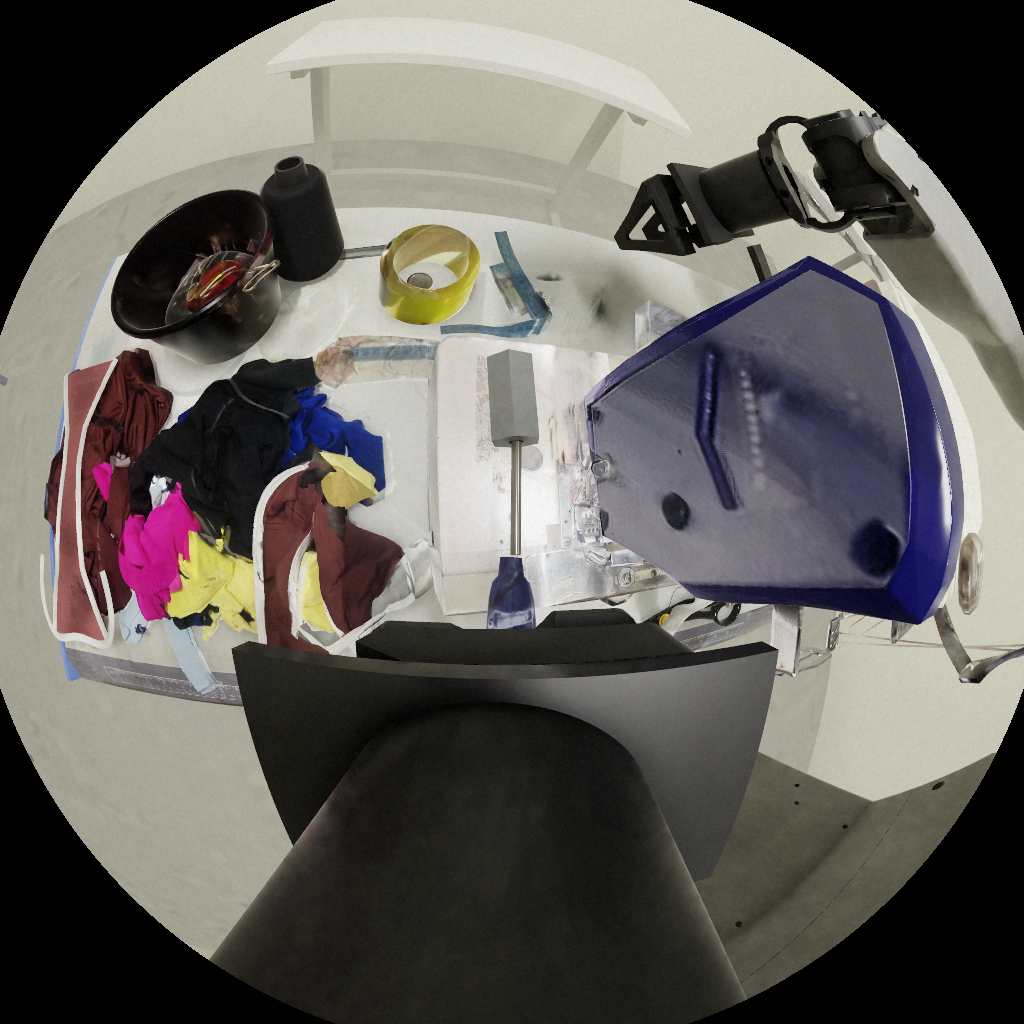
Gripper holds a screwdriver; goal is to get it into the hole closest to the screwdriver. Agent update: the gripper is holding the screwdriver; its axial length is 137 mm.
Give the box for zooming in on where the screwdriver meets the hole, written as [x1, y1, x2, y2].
[450, 410, 550, 510]
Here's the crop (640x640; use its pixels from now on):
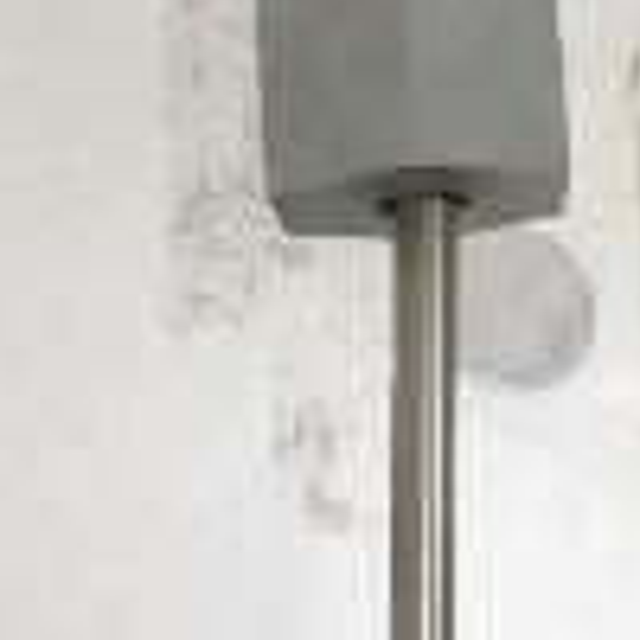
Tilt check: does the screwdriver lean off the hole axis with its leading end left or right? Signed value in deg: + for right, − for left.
4
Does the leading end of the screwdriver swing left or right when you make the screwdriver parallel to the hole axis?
Left
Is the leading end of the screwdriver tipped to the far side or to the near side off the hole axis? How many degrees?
Far side, 6 degrees
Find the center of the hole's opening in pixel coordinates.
(421, 205)
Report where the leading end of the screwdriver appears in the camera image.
(425, 204)
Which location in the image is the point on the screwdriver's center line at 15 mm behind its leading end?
(426, 404)
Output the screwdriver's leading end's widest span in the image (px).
66 px
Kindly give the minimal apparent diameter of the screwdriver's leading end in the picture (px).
21 px
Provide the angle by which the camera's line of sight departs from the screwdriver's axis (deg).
71 degrees
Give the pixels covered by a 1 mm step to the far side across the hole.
3.2
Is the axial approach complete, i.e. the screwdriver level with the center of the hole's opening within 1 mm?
Yes
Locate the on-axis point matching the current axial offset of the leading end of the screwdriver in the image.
(422, 212)
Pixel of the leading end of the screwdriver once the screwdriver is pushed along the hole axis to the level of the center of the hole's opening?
(425, 197)
